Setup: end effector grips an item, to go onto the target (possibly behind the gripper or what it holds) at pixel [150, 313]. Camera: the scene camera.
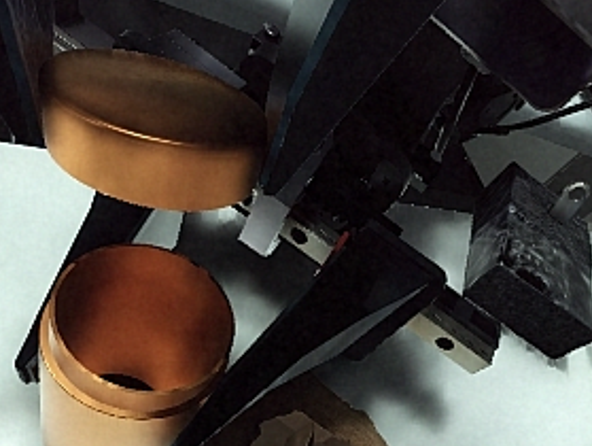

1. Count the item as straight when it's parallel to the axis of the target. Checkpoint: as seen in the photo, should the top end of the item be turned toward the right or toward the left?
right
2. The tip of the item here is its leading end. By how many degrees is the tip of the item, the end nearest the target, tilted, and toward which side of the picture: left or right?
9.2° to the right
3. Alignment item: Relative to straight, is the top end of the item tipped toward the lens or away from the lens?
The top end is tipped 13.1° away from the lens.
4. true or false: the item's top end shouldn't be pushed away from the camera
true
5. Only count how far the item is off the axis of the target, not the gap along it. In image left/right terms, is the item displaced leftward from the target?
Yes
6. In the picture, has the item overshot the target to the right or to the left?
It has overshot to the left.
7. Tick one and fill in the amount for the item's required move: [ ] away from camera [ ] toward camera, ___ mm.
Toward camera, 21.4 mm
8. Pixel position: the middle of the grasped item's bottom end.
x=160, y=155
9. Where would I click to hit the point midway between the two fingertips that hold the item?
x=160, y=157
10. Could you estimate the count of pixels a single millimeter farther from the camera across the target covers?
4.9
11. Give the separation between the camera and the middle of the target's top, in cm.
8.4 cm
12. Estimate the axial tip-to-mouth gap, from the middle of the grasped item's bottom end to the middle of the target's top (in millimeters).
15.1
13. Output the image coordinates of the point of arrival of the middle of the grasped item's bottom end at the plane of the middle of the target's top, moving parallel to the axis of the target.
x=145, y=215
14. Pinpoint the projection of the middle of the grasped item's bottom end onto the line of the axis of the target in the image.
x=168, y=262
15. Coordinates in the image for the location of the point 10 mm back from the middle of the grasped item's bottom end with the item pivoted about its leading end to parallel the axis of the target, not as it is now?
x=172, y=105
